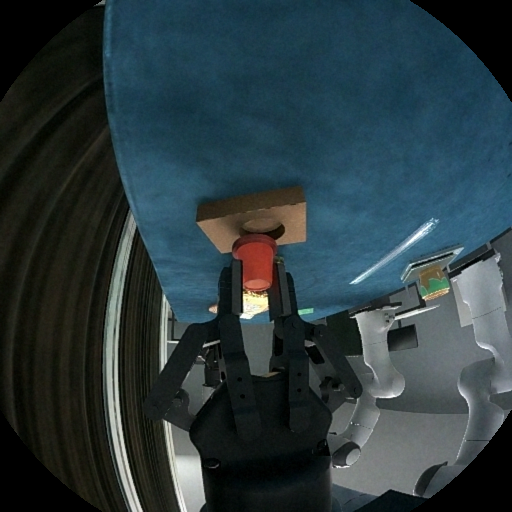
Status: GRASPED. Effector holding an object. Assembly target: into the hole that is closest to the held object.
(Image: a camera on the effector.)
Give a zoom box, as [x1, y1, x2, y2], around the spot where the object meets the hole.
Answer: [190, 180, 310, 300]
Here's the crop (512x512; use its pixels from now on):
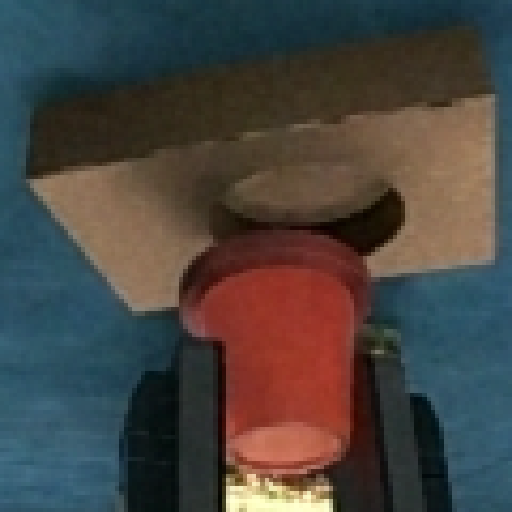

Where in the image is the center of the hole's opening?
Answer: [307, 222]

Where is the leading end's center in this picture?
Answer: [274, 286]

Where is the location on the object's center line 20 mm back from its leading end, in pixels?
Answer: [281, 389]

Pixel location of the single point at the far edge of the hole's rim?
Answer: [309, 270]

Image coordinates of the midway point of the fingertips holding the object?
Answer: [279, 408]

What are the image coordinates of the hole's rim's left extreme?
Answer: [208, 229]

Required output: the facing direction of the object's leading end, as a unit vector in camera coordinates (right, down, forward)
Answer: [-0.06, -0.85, 0.52]

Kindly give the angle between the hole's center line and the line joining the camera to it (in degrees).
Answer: 58

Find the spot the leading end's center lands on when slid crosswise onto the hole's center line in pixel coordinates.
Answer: [312, 284]

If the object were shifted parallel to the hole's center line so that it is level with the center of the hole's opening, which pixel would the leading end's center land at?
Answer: [271, 224]

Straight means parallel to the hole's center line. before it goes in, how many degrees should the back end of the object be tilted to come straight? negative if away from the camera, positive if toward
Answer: -6°

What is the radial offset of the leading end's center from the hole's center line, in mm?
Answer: 6.5
